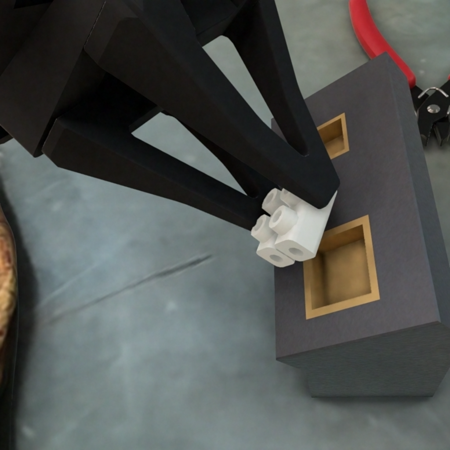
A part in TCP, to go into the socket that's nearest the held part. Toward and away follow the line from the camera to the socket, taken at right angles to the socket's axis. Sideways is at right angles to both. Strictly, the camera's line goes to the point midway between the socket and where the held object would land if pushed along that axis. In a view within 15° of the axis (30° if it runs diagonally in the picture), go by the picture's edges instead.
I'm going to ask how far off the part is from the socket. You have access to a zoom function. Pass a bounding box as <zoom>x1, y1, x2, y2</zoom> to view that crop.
<zoom>230, 170, 420, 360</zoom>
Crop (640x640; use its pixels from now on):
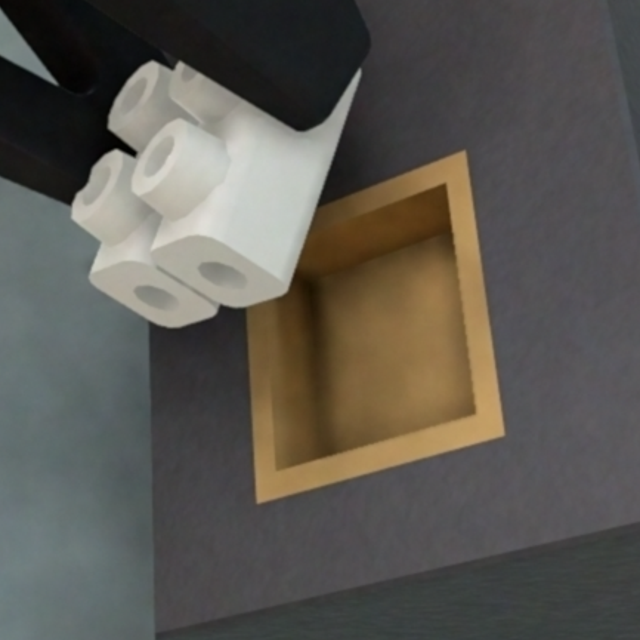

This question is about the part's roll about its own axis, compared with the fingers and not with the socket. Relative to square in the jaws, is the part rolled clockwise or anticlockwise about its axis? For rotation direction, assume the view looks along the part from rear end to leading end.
clockwise

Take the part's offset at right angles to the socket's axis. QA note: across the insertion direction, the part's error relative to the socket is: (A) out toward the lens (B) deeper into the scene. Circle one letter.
B

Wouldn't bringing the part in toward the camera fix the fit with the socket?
Yes

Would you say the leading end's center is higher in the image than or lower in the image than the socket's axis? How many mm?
higher, 5 mm

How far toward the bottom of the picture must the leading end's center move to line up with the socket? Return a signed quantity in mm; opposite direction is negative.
5

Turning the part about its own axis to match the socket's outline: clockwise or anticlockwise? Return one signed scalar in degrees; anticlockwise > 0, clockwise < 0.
16

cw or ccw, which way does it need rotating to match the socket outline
ccw

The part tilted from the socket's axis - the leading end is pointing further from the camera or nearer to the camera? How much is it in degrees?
nearer, 21 deg

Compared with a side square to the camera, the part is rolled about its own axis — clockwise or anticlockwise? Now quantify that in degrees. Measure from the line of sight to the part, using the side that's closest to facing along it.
anticlockwise, 31 deg
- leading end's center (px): (266, 204)
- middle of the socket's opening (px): (361, 327)
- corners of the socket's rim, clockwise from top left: (262, 252), (446, 182), (476, 414), (275, 471)
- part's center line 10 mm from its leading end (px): (183, 150)
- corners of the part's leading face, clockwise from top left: (241, 131), (369, 72), (296, 291), (167, 330)
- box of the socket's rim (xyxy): [262, 182, 476, 471]
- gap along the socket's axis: 16 mm
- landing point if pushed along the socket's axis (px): (360, 268)
